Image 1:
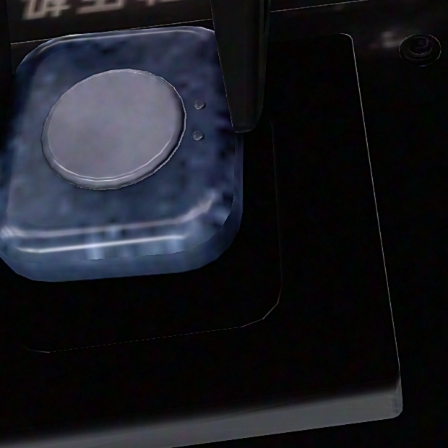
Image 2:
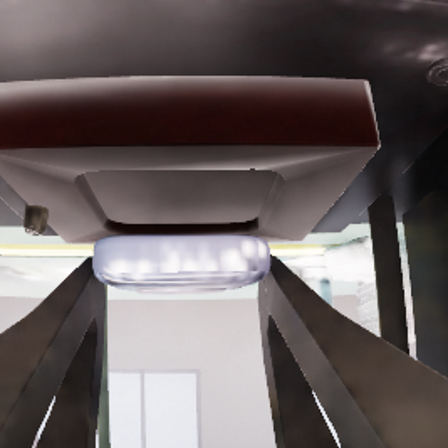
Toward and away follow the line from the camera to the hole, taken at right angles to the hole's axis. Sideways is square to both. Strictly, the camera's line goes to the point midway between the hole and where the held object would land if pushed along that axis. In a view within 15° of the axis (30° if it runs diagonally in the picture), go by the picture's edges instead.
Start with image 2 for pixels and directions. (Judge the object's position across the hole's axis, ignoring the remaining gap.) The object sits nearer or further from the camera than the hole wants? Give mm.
Nearer, 2.3 mm.
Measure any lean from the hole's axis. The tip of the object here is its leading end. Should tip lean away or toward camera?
away
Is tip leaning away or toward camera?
toward
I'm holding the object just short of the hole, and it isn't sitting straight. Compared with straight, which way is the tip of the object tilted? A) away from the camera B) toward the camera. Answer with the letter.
B
